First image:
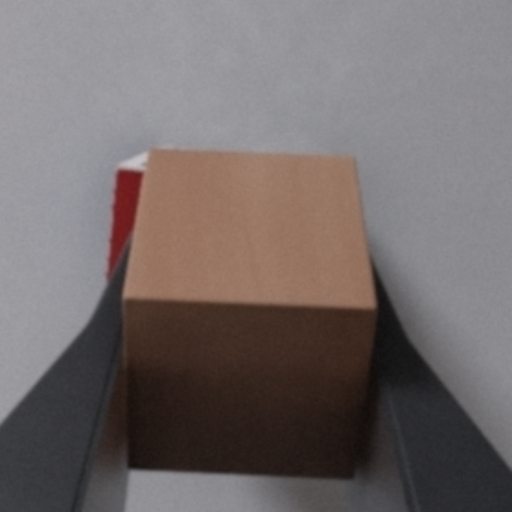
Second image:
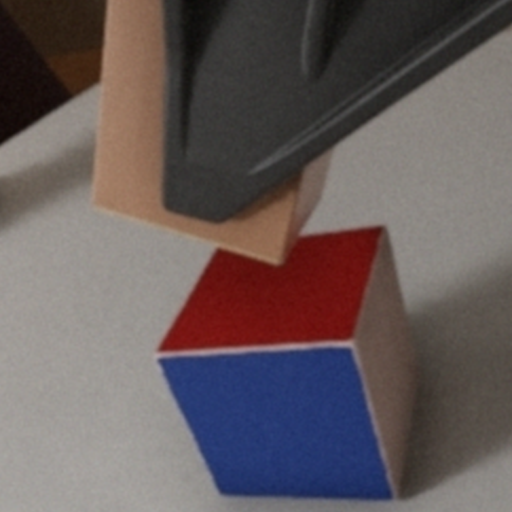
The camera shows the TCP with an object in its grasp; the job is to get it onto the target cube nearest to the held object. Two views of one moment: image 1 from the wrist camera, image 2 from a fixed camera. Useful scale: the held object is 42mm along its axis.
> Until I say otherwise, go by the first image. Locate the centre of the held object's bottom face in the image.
(247, 232)
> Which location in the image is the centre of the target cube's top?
(196, 270)
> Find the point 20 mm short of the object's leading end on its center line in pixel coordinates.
(246, 301)
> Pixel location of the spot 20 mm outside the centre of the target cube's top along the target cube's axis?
(174, 294)
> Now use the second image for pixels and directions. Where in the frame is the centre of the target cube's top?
(274, 286)
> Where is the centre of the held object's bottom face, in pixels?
(216, 207)
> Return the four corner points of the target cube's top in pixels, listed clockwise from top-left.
(215, 245), (388, 222), (355, 342), (150, 355)
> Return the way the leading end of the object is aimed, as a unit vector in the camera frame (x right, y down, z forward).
[-0.18, 0.83, 0.54]
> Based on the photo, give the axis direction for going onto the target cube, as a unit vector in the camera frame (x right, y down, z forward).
[0.31, 0.78, 0.55]
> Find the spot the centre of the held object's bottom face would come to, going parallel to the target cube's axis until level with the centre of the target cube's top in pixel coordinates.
(235, 260)
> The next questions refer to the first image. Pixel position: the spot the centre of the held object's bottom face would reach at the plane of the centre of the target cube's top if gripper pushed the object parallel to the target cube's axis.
(258, 220)
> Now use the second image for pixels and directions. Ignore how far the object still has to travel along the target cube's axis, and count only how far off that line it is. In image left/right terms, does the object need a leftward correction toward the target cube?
No
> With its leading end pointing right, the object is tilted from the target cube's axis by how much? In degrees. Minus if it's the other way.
-28
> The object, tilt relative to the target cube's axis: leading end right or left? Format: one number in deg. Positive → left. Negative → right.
28
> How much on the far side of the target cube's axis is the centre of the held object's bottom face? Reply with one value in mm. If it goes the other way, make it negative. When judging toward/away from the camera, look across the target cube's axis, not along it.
16.1
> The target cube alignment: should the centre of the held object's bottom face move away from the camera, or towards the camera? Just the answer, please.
Towards
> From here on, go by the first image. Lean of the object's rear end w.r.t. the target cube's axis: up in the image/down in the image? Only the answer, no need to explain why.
Down
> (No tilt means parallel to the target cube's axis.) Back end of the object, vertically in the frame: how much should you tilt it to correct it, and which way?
27°, up
